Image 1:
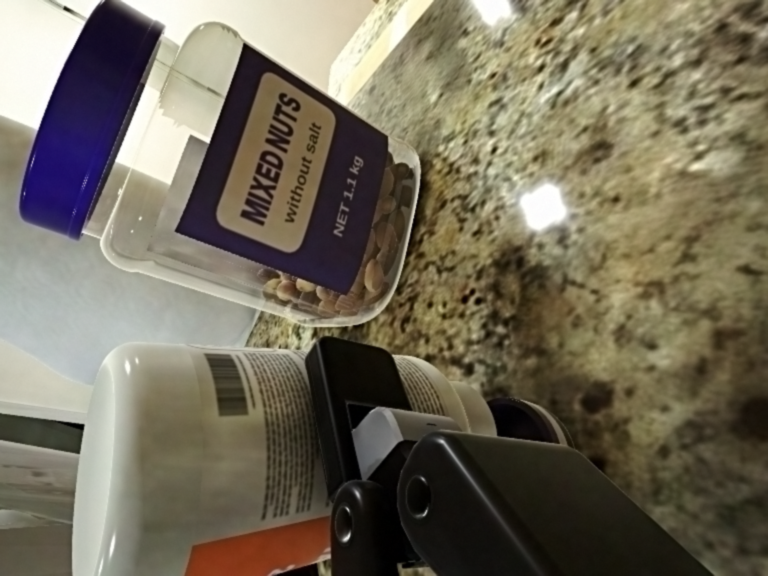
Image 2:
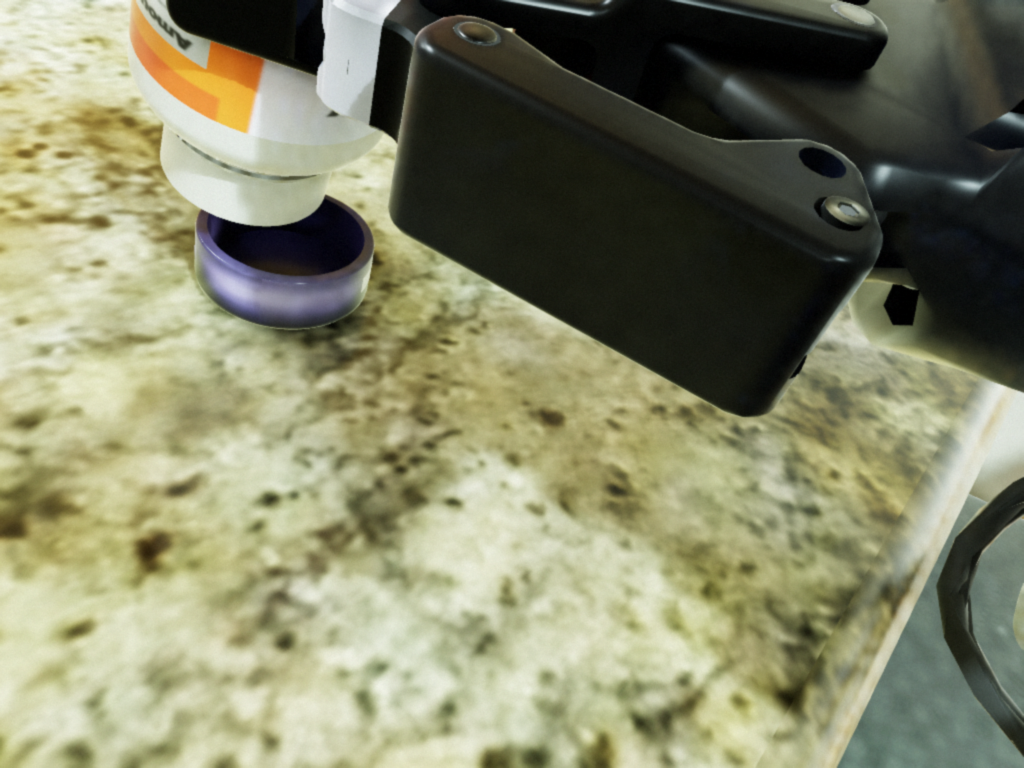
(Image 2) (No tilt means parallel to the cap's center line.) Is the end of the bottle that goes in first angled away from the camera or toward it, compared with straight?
away

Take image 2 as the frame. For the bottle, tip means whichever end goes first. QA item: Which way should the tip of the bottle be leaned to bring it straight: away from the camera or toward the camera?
The tip should be leaned 9.2° toward the camera.

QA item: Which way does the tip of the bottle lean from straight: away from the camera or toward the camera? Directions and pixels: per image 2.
The tip leans 9.2° away from the camera.

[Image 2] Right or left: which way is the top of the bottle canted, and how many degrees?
Right, 6.9 degrees

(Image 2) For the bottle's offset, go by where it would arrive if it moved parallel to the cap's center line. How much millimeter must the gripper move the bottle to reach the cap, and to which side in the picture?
9.9 mm to the right

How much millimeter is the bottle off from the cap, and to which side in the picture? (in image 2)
9.9 mm to the left
